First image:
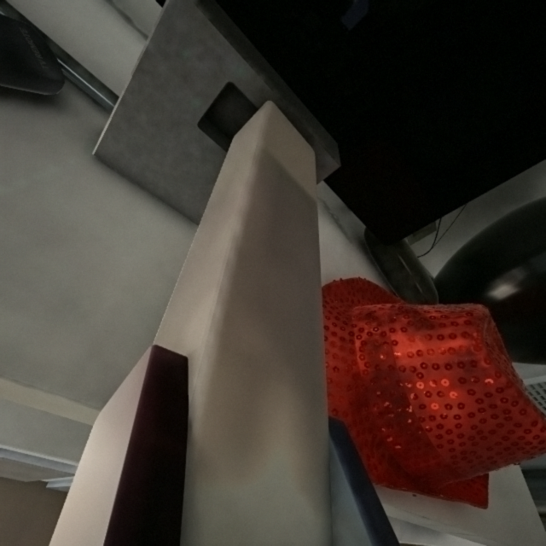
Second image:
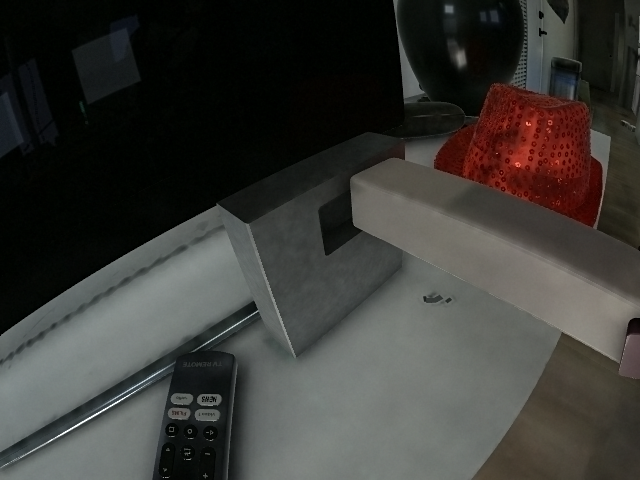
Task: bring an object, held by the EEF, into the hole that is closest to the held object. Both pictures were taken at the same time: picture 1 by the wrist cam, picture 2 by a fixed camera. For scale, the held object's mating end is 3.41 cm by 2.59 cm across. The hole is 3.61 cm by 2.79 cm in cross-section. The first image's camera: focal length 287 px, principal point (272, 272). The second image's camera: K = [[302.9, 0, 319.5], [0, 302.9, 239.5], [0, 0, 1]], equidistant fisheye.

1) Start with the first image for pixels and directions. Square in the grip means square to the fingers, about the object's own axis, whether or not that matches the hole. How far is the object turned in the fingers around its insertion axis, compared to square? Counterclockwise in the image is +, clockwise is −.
-6°

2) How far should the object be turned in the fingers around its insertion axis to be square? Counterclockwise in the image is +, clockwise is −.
6°

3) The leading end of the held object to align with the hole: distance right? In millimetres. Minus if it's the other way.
-17.6

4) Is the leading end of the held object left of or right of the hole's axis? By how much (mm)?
right, 17.6 mm

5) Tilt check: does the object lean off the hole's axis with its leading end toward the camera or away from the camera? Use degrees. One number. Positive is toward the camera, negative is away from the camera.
-1

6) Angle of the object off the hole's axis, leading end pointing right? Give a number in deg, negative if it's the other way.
1

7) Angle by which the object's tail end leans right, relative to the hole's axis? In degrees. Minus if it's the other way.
-1

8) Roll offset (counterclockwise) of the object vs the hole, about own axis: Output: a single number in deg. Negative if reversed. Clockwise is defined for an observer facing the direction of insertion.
-2

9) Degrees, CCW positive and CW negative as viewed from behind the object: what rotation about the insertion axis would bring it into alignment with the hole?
2°
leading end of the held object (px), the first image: (275, 143)
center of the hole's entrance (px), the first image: (241, 131)
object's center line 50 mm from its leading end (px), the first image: (264, 199)
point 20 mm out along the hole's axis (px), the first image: (234, 150)
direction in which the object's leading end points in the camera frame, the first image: [0.08, -0.73, 0.67]
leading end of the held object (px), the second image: (372, 189)
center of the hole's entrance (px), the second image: (348, 216)
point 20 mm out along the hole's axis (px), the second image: (381, 231)
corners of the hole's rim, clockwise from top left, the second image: (317, 208), (371, 176), (373, 223), (325, 257)
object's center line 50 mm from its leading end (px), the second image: (463, 225)
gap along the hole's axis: 2.3 mm
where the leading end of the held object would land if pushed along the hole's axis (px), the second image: (368, 188)
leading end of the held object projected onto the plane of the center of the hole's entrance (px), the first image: (275, 141)
